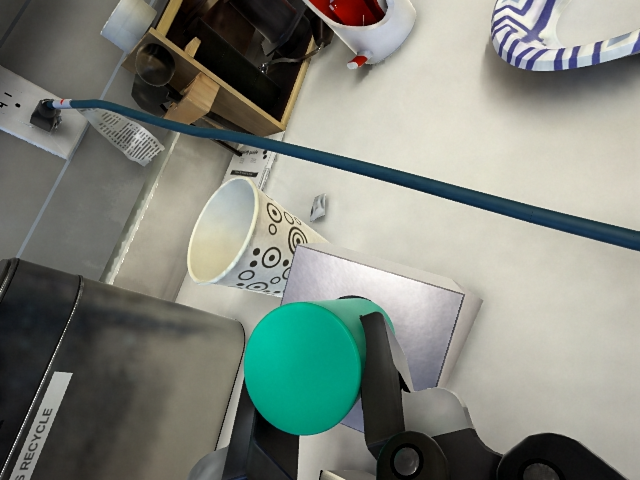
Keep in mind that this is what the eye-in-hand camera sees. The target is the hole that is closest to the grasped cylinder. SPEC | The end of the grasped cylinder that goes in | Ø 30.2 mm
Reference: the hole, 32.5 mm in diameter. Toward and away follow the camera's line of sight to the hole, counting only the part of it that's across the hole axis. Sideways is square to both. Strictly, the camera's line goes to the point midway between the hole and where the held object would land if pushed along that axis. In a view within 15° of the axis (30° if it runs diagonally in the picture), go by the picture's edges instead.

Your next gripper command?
Swing the grasped cylinder's rear end 9 deg right and 4 deg away from the camera, pivoting on its leading end. Move the grasped cylinder 2.6 mm left and 5.0 mm away from the camera. Then slide it straight in.
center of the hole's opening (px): (353,331)
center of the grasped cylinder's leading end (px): (357,337)
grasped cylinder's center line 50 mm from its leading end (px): (311,358)
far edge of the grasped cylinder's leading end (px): (336,369)
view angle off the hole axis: 17 deg
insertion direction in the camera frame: [0.25, -0.01, 0.97]
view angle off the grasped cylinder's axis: 15 deg
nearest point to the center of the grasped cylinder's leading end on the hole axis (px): (345,343)
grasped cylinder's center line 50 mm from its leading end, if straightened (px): (327,388)
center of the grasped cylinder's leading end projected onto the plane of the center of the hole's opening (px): (363,325)
